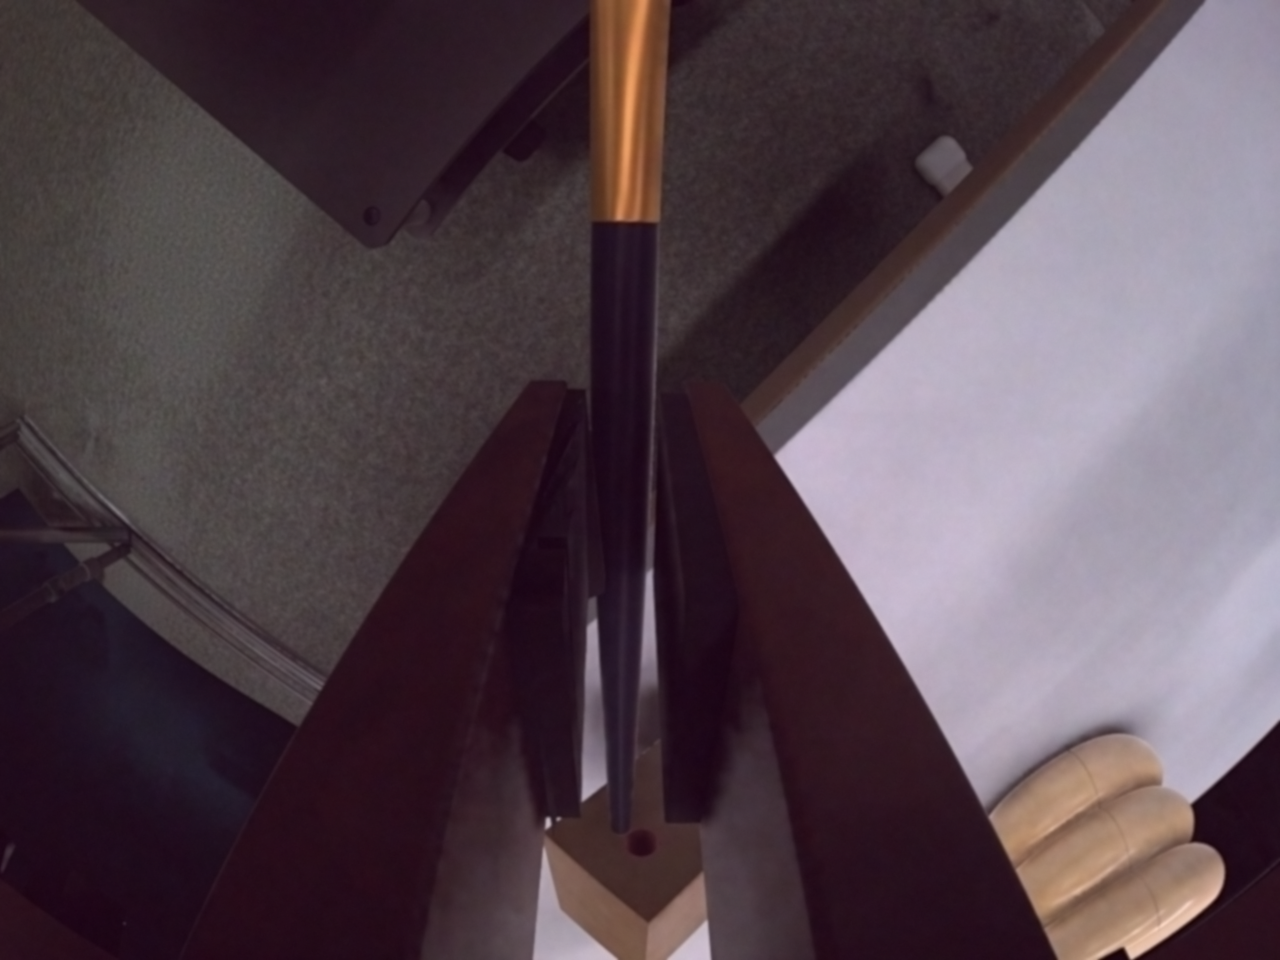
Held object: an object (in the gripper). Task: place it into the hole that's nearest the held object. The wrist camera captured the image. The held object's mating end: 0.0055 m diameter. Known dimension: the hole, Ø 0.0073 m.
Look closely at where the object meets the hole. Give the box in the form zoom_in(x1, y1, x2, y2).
zoom_in(540, 760, 690, 910)
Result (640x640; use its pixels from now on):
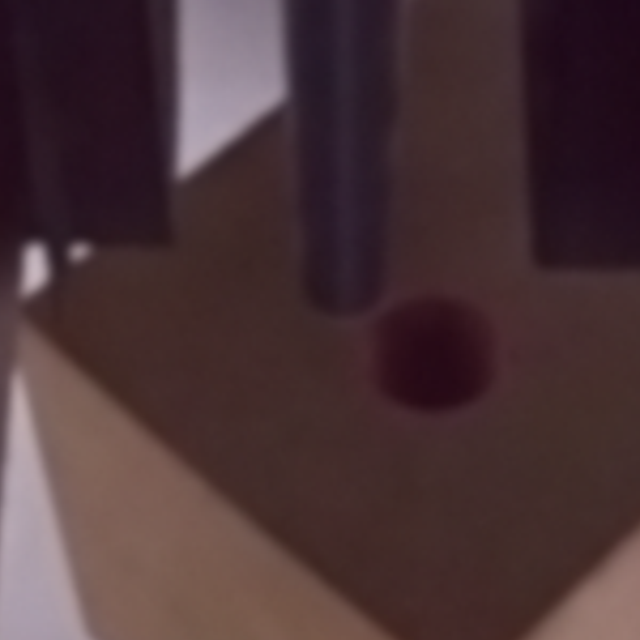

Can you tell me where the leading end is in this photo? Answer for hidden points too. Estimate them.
(344, 299)

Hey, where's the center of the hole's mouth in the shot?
(433, 353)

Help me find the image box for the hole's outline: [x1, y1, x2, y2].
[362, 296, 503, 412]

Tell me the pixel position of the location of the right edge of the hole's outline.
(503, 353)

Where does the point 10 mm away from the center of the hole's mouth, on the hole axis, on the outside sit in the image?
(436, 263)

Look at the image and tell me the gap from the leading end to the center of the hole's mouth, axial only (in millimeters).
12.4

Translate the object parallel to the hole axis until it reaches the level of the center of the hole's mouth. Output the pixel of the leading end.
(346, 409)

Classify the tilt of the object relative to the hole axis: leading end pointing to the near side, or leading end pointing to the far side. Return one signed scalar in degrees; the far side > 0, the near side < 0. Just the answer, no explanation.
-1

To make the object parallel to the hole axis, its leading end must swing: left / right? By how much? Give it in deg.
0°

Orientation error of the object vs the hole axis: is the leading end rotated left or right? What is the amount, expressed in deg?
0°

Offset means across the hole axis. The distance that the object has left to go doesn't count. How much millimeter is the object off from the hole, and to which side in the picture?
4.4 mm to the left

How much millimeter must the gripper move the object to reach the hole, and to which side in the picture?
4.4 mm to the right

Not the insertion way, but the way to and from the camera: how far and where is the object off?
3.5 mm too close to the camera

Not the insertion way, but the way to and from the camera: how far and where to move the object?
3.5 mm farther from the camera

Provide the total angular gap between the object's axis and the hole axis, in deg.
1
